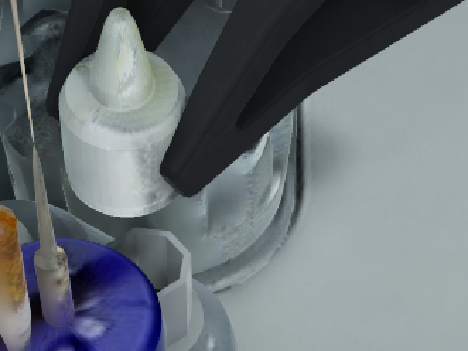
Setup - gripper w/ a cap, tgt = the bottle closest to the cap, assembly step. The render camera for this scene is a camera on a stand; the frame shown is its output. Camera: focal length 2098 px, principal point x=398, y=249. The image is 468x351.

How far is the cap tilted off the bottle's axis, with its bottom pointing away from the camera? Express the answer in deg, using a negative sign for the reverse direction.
-0.7
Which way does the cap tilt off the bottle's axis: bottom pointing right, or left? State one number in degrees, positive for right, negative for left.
-0.6
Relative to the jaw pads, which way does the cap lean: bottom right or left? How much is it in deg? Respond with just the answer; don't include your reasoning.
1.0° right
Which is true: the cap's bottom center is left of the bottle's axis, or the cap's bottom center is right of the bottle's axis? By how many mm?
2 mm left
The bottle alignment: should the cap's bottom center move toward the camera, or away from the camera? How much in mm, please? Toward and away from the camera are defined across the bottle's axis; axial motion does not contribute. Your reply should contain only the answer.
3 mm away
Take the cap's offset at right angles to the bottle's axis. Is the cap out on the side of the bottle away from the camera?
No
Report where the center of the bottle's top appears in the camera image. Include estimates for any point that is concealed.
x=146, y=263
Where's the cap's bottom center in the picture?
x=128, y=168
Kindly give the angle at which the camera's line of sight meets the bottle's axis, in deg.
36.5
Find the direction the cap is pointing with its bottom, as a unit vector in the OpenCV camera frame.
[-0.07, 0.61, 0.79]
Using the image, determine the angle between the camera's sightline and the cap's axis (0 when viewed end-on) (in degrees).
39.8
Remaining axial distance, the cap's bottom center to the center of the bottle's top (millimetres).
33 mm
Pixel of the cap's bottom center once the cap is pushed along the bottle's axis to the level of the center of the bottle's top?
x=134, y=275
